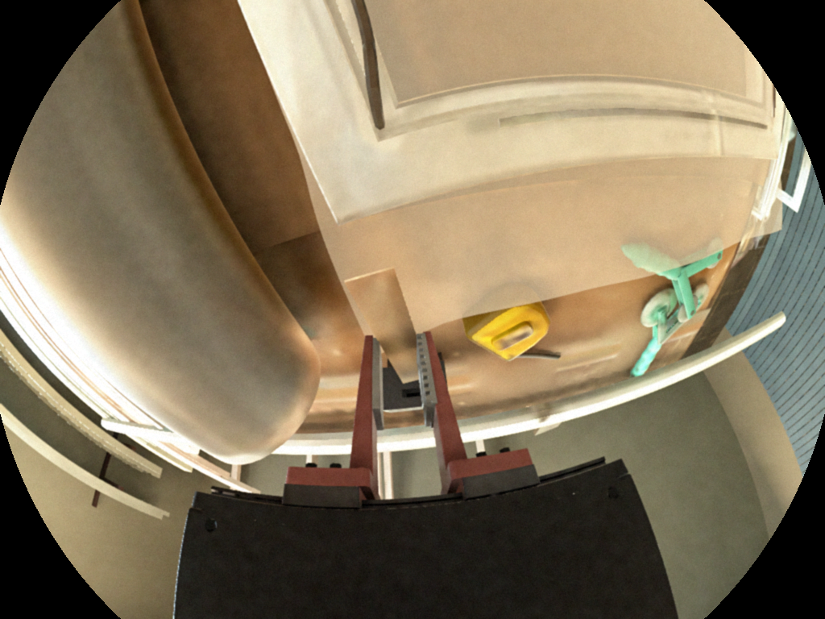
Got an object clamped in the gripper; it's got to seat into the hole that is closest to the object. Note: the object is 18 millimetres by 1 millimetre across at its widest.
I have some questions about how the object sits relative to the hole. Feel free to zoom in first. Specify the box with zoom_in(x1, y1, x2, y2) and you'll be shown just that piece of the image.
zoom_in(380, 330, 480, 430)
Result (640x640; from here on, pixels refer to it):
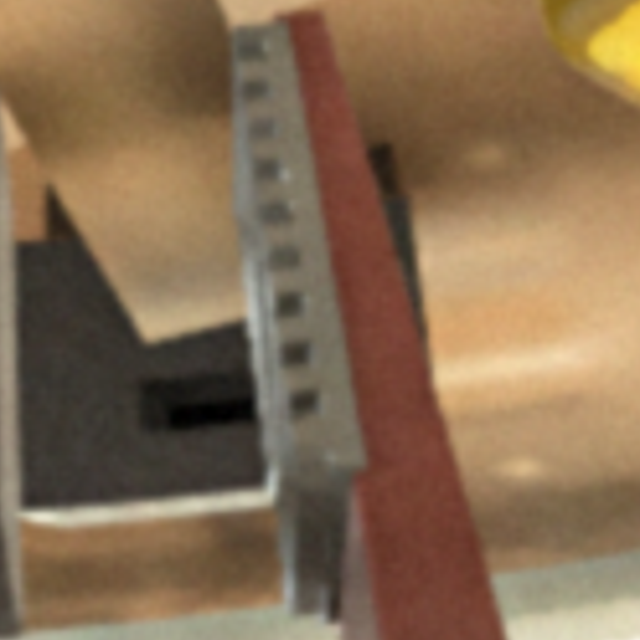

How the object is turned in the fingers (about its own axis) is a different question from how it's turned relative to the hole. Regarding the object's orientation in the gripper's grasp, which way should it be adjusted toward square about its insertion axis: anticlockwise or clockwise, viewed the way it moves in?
Clockwise

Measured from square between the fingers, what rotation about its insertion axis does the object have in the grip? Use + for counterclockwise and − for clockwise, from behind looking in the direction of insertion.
7°

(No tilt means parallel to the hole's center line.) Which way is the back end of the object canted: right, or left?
It's canted left.

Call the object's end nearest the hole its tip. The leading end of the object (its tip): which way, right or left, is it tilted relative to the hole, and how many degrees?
Right, 4°

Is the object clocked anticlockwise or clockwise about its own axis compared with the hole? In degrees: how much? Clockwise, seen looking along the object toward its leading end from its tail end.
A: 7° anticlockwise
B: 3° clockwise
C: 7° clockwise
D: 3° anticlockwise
A

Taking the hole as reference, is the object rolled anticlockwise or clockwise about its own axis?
Anticlockwise

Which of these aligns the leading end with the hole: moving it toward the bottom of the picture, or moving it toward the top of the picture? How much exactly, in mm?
Down, 5.2 mm

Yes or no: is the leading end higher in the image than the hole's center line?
Yes

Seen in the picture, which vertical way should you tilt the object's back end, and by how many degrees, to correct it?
Down, 12°

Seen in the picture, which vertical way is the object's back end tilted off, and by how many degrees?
Up, 12°

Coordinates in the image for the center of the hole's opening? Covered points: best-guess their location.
(239, 396)

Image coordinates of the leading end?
(232, 316)

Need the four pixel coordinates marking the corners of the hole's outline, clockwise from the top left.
(136, 381), (336, 358), (343, 410), (142, 433)

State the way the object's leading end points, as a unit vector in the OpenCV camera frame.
[0.17, 0.55, 0.82]

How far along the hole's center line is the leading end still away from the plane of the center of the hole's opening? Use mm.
Hard to tell from nearly end-on: probably 25 to 48 mm. A look from the side would help.

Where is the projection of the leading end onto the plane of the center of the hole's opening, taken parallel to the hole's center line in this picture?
(252, 352)

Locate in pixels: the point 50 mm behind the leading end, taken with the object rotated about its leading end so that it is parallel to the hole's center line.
(178, 219)

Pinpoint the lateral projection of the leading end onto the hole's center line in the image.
(216, 366)

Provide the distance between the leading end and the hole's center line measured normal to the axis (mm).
5.5 mm
